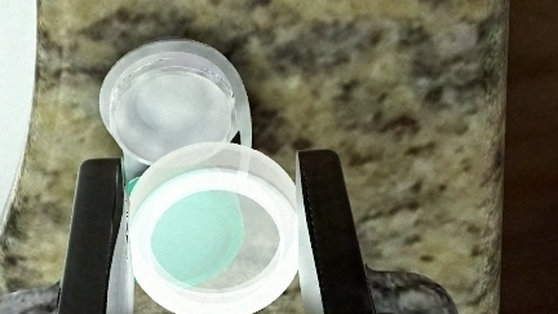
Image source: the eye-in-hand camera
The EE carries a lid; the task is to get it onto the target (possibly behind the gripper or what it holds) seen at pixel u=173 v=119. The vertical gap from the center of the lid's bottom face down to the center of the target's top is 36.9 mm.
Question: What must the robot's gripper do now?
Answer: Tilt the lid's rear end 3 degrees right and 14 degrees to the far side, pivoting on its leading end. Move the lid 6 mm left and 4 mm to the far side. Then slide it straight on.
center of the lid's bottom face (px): (214, 222)
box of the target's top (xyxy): [109, 67, 236, 168]
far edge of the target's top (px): (179, 168)
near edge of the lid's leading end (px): (207, 141)
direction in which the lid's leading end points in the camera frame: [-0.04, -0.35, 0.93]
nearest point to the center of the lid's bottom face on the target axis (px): (184, 242)
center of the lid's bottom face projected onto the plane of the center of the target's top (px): (198, 101)
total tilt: 15 degrees
